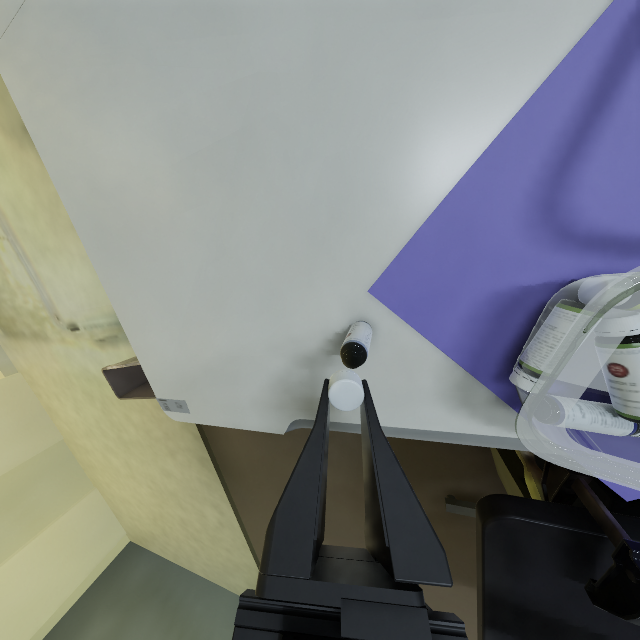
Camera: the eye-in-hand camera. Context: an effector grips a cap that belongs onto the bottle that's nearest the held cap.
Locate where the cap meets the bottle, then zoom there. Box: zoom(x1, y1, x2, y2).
zoom(300, 320, 400, 420)
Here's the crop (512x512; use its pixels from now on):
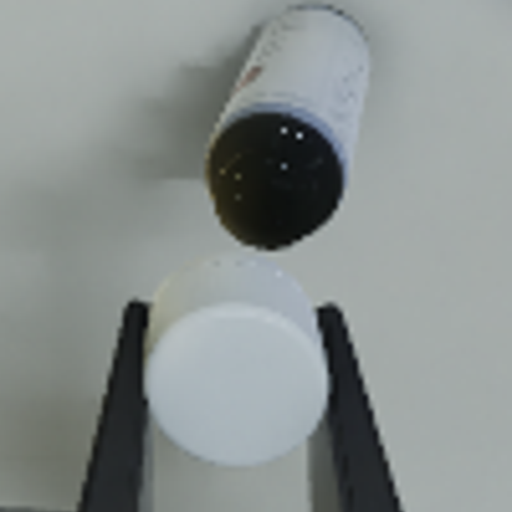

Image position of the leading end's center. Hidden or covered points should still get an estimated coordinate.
(230, 326)

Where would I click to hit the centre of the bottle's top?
(263, 206)

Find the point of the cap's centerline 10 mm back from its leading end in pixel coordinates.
(234, 372)

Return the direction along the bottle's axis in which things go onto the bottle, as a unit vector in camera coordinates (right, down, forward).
[0.31, -0.31, 0.90]

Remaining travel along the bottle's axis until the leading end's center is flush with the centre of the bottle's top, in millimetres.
35 mm

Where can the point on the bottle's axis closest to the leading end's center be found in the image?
(218, 341)

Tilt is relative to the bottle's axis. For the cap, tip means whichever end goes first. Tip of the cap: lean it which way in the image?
Right

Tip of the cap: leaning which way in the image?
Left

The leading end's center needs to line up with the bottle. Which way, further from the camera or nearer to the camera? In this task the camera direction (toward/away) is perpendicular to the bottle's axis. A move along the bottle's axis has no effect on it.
further

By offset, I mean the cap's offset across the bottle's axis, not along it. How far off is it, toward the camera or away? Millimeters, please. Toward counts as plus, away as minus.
+3 mm

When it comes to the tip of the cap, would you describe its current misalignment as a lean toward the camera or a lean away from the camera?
Away

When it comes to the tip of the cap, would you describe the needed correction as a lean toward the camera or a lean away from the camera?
Toward

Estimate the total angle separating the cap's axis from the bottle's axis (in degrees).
15
